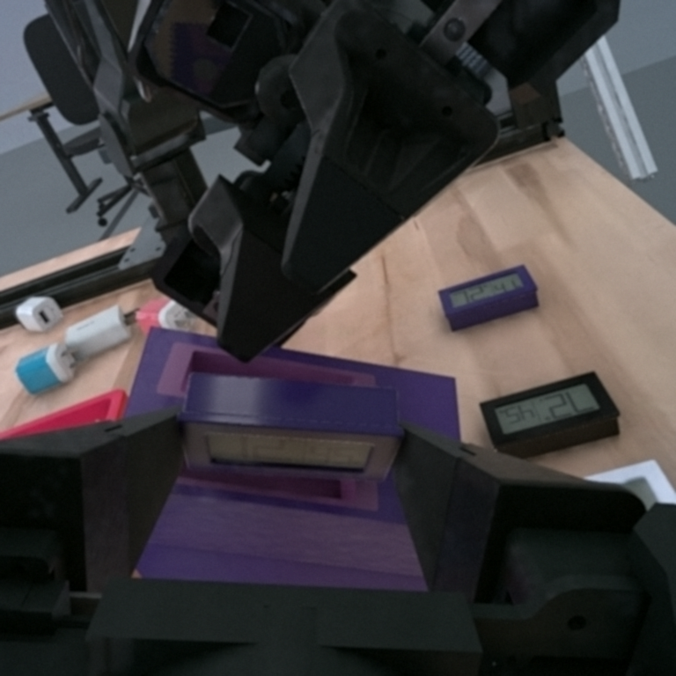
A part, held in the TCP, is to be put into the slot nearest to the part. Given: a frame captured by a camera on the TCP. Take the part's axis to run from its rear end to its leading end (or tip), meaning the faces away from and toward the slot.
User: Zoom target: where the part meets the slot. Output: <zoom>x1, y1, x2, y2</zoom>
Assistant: <zoom>40, 266, 450, 676</zoom>
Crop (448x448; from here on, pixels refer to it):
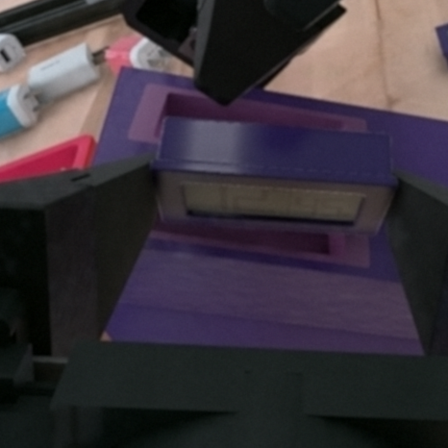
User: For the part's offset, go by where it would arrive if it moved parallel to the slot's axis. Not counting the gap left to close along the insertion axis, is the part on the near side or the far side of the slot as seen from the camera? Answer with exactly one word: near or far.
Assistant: near
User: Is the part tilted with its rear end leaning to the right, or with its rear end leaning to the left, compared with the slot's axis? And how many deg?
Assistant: left, 5 deg
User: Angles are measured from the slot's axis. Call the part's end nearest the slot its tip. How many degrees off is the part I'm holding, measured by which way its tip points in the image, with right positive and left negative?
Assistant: 5°
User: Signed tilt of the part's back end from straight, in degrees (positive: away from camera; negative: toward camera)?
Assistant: -7°
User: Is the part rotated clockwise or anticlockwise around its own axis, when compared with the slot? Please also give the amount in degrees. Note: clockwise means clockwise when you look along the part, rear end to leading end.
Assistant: anticlockwise, 2 deg
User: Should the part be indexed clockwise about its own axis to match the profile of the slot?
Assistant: yes
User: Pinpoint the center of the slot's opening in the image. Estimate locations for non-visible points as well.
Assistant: [243, 214]
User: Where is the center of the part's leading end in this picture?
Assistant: [271, 204]
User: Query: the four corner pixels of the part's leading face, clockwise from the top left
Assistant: [170, 173], [373, 187], [374, 237], [161, 223]
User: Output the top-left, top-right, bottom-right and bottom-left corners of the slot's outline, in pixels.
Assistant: [144, 172], [346, 202], [344, 257], [130, 227]
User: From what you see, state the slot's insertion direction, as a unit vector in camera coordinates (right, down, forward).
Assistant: [-0.21, 0.62, 0.76]
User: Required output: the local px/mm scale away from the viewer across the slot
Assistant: 3.1
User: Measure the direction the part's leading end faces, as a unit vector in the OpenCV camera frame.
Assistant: [-0.10, 0.55, 0.83]
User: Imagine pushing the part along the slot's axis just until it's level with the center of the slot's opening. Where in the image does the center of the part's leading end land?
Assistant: [266, 223]
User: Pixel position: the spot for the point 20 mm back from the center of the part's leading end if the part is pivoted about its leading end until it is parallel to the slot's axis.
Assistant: [284, 166]
